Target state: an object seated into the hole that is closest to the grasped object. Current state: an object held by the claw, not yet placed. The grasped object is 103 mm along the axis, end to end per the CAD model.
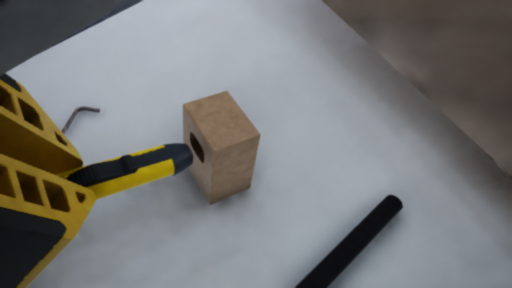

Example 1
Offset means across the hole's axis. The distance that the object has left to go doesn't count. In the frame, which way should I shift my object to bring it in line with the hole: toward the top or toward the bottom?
top
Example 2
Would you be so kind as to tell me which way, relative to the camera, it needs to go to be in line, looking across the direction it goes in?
Away from the camera
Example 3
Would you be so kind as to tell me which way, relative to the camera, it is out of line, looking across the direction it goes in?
Toward the camera
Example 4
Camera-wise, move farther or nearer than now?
Farther
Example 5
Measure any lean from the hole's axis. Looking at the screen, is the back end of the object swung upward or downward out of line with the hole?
upward
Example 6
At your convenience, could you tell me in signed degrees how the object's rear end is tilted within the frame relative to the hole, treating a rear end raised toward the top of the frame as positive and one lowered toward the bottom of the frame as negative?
+3°
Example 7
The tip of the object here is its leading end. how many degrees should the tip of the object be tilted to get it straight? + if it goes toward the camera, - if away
+3°
